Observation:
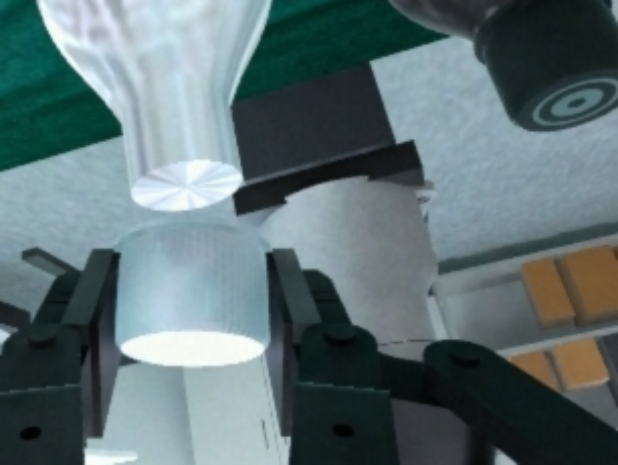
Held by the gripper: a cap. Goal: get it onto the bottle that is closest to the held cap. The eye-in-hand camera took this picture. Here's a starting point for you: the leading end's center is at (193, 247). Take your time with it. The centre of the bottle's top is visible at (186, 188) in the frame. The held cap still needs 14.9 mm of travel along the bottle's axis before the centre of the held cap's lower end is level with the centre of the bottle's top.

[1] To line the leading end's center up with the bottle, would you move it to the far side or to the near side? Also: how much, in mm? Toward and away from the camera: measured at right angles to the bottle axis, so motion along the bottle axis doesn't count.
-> Far side, 1 mm
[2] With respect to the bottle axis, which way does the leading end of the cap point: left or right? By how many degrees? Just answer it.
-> Right, 9°
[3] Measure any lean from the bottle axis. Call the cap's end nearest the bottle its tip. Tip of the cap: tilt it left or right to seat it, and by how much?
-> Left by 9°
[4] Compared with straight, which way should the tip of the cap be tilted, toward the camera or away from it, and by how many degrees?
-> Toward the camera, 2°
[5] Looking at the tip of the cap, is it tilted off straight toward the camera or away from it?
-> Away
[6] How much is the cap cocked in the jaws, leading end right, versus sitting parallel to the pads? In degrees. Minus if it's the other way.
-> 0
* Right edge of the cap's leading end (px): (272, 246)
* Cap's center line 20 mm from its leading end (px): (192, 340)
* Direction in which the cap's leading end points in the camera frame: [0.00, -0.85, 0.53]
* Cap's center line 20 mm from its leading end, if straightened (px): (207, 339)
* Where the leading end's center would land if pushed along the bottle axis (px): (184, 186)
